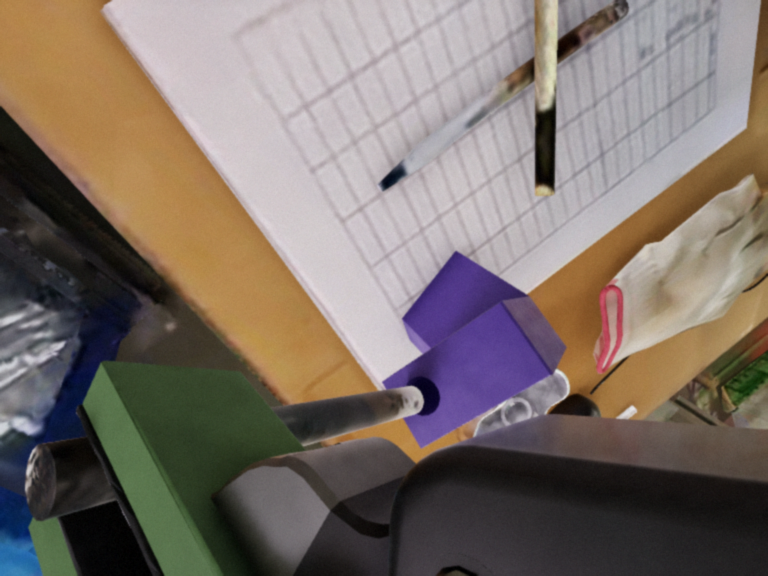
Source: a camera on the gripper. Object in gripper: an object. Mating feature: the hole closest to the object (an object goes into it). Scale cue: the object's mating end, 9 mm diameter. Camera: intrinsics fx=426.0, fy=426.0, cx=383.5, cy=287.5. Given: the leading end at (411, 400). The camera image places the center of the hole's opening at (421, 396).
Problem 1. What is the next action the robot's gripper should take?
Swing the object's back end 4° right and 7° toward the bottom of the picture, pivoting on its leading end. Shift the object 2.3 mm right. Then guide it straight in.
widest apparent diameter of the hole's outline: 40 px
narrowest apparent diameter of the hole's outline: 35 px
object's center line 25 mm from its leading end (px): (369, 409)
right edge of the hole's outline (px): (440, 398)
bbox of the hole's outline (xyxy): [403, 376, 440, 415]
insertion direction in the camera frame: [0.45, -0.01, 0.89]
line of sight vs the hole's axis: 26°
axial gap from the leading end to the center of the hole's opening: 2.9 mm
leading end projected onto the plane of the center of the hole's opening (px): (414, 397)
